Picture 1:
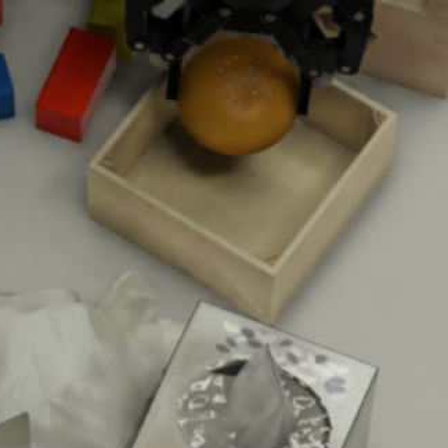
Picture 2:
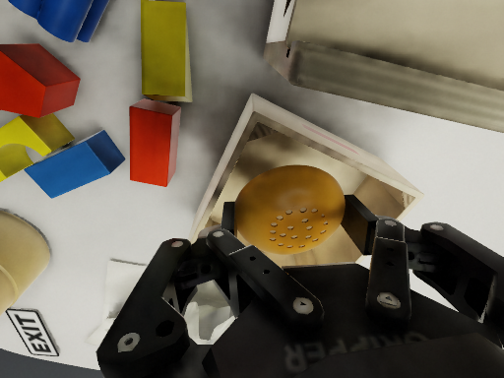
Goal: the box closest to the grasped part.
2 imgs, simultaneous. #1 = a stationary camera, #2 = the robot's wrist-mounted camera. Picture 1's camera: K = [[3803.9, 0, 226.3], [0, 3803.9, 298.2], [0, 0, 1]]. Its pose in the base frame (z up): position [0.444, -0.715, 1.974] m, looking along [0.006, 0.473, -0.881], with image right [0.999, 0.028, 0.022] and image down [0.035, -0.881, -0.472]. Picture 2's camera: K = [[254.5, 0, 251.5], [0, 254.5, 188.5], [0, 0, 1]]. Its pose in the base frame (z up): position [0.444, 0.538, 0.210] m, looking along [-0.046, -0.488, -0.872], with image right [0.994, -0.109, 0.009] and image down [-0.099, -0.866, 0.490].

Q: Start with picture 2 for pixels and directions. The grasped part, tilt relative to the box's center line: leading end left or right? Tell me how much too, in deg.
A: left, 1 degree
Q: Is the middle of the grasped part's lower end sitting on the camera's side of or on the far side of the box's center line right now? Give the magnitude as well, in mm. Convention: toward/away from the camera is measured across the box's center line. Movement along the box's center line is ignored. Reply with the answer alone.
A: camera's side, 24.7 mm
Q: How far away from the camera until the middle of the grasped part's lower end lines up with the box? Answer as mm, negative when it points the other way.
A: 24.7
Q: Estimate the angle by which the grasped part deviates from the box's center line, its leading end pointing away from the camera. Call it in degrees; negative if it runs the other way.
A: -10
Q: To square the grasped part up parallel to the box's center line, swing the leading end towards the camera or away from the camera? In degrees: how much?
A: away, 10 degrees
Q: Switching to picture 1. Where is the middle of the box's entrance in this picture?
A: [244, 140]
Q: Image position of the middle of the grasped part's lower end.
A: [237, 97]
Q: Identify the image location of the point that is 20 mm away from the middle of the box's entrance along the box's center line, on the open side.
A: [245, 122]
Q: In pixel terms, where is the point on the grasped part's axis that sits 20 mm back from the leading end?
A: [239, 85]
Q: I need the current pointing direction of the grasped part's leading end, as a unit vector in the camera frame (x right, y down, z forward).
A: [-0.05, 0.31, 0.95]
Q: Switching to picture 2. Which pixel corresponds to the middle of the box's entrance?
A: [294, 230]
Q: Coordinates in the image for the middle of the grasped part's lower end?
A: [288, 210]
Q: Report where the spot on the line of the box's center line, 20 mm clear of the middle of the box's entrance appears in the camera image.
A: [299, 249]
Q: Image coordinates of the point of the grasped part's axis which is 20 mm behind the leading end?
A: [293, 232]
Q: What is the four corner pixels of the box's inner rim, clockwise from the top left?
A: [258, 121], [415, 198], [318, 302], [189, 259]
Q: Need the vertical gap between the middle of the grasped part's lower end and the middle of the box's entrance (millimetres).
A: 7.5 mm
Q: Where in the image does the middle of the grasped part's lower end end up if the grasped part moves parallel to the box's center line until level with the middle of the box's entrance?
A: [286, 203]
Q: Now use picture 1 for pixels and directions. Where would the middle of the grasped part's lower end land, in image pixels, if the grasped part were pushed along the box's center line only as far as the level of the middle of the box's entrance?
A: [237, 104]
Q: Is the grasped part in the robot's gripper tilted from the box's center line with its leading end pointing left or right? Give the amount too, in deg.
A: left, 2 degrees
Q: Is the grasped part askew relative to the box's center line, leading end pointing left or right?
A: left
